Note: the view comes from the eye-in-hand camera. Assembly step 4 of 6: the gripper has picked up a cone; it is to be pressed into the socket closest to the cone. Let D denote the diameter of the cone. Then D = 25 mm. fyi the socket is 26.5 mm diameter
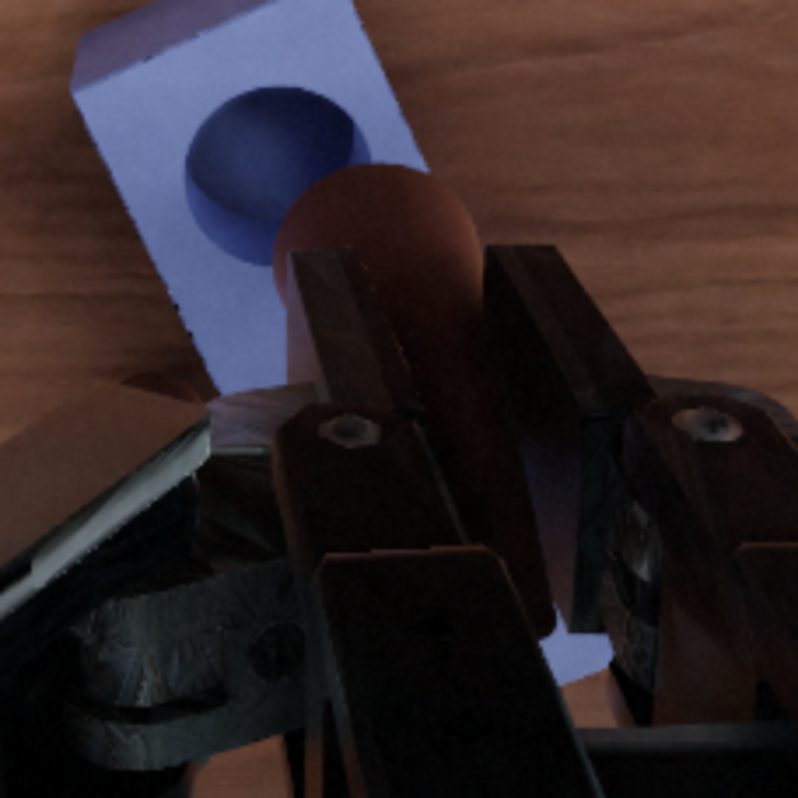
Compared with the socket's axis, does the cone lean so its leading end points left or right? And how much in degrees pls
1° left
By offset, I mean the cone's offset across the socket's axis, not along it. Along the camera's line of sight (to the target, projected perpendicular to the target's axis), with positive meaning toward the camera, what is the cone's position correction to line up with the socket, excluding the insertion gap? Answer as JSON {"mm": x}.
{"mm": 3.6}
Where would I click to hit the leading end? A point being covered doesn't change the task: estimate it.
[375, 261]
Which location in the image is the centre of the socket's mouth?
[278, 177]
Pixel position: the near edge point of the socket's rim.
[247, 91]
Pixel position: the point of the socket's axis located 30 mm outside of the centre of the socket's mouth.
[298, 250]
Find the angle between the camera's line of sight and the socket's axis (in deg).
18
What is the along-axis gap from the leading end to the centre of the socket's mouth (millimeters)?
32.0
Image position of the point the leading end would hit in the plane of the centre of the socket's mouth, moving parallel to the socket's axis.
[342, 181]
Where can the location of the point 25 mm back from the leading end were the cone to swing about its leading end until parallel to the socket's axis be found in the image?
[409, 343]
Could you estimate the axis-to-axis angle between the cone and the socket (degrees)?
1
